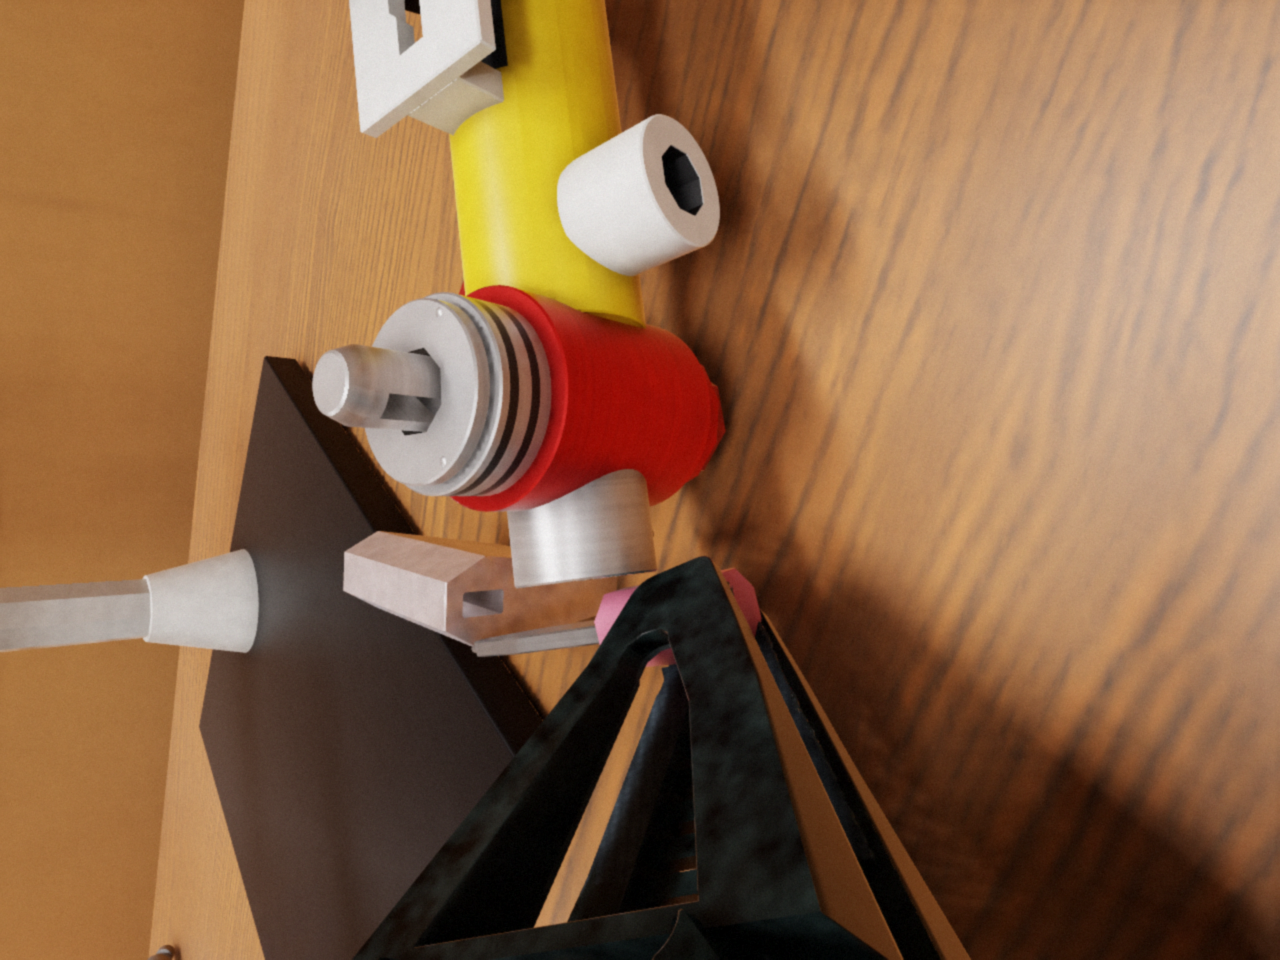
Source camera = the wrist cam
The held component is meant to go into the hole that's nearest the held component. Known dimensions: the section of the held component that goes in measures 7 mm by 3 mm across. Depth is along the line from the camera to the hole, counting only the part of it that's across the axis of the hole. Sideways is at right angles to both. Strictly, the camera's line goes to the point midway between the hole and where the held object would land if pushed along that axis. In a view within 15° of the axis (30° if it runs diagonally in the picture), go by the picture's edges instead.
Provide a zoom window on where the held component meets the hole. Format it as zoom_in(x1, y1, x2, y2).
zoom_in(390, 560, 610, 780)
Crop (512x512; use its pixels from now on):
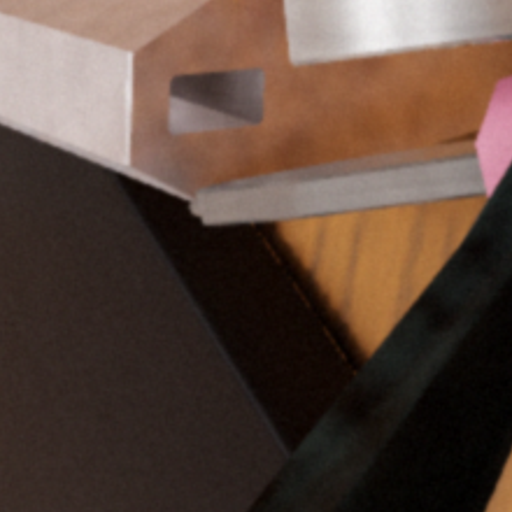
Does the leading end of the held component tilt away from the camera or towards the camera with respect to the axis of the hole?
Towards
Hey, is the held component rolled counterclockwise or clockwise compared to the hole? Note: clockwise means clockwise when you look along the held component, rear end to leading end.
Counterclockwise
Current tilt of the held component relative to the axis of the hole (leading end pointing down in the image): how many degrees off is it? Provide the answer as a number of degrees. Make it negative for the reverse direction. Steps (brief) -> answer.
Leading end at [194, 207]
30 mm back along its center line: [452, 170]
If it were straight, that would be at [408, 295]
The difference has a component of 132.4 px up in the image
At about 14.58 px/mm, that's 132.4 / 14.58 = 9.1 mm
Its rear end leans asin(9.1 / 30) = 18° that way, so its leading end points down in the image
Final answer: +18
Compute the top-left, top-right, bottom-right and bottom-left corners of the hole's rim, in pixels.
[170, 76], [264, 67], [263, 124], [168, 135]
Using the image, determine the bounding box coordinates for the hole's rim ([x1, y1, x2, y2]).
[168, 67, 264, 135]
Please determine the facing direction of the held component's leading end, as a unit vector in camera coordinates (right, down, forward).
[-0.75, 0.22, 0.63]
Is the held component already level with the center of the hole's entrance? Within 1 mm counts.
Yes
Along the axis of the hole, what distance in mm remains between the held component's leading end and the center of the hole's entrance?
0.2 mm
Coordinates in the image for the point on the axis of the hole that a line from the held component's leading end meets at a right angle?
[218, 101]
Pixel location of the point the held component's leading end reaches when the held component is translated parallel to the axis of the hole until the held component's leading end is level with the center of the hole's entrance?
[192, 206]
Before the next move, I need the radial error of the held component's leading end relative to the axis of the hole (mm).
8.7 mm
